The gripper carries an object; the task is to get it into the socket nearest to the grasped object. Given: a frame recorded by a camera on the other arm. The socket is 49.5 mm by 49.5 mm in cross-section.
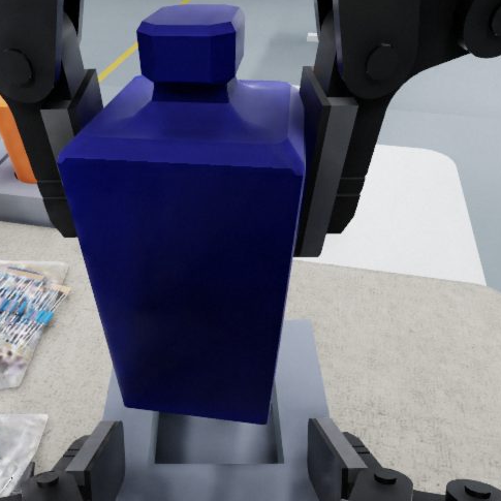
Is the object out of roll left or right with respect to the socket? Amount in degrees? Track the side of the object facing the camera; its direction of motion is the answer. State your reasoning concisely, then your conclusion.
Across its leading end, its midline runs from [142, 355] to [271, 369]
Matched to the socket, that would run from [140, 362] to [271, 362]
So it's rolled about 9° left
Answer: Left, 9°

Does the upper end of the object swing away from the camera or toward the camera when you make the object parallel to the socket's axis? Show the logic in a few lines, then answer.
Leading end at [205, 362]
50 mm back along its center line: [201, 234]
If it were straight, that would be at [200, 244]
The difference has a component of 10.5 px away from the camera
At about 2.49 px/mm, that's 10.5 / 2.49 = 4.2 mm
Its upper end leans asin(4.2 / 50) = 5° that way, so its leading end points toward the camera
Answer: Toward

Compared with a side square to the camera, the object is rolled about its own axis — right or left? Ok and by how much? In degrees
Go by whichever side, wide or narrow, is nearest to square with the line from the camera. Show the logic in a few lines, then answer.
Across its leading end, its midline runs from [142, 355] to [271, 369]
Square to the camera, that would run from [140, 364] to [271, 359]
So it's rolled about 11° left
Answer: Left, 11°

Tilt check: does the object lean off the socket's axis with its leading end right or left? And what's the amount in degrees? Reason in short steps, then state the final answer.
Leading end at [205, 362]
50 mm back along its center line: [201, 234]
If it were straight, that would be at [200, 244]
The difference has a component of 0.8 px right
At about 3.99 px/mm, that's 0.8 / 3.99 = 0.2 mm
Its upper end leans asin(0.2 / 50) = 0° that way
Answer: 0°

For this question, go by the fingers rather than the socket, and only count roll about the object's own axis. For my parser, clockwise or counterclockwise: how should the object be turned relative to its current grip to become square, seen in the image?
counterclockwise

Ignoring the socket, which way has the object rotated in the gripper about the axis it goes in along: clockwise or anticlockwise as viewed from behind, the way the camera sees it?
clockwise

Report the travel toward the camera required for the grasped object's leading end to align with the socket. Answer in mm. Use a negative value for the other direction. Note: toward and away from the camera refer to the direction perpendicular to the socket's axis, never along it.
-1.7

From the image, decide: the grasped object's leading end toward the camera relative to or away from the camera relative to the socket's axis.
Toward
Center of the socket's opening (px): [215, 403]
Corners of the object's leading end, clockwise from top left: [158, 312], [275, 323], [267, 427], [123, 408]
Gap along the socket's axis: 30.6 mm
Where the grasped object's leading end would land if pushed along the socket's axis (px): [207, 407]
